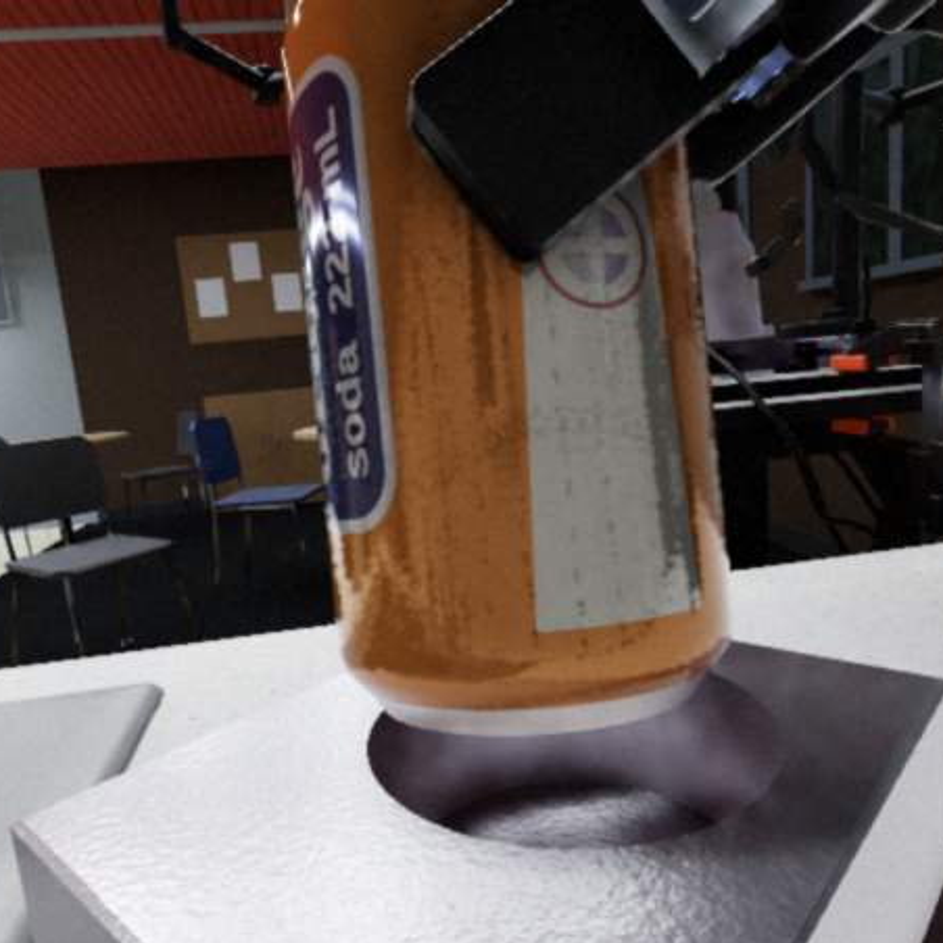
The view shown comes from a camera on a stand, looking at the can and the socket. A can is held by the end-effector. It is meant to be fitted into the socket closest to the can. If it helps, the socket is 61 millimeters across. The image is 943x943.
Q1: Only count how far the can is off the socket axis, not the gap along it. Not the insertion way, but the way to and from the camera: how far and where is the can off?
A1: 2.2 mm too close to the camera

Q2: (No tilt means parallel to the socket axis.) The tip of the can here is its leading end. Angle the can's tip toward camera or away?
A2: away

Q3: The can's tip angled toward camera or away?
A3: toward

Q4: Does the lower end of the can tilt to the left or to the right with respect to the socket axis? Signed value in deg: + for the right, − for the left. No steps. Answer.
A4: 2

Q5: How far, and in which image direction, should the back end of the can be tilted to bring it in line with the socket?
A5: 2° to the right
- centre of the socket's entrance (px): (565, 723)
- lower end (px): (536, 689)
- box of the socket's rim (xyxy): [366, 648, 784, 849]
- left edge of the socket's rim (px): (370, 729)
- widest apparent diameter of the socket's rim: 417 px
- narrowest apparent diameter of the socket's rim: 201 px
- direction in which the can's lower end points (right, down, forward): [0.10, 0.99, 0.00]
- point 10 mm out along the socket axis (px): (561, 661)
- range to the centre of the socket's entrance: 12.2 cm
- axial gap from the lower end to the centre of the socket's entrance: 6.8 mm
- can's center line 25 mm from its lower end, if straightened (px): (524, 526)
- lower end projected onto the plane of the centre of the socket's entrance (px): (539, 731)
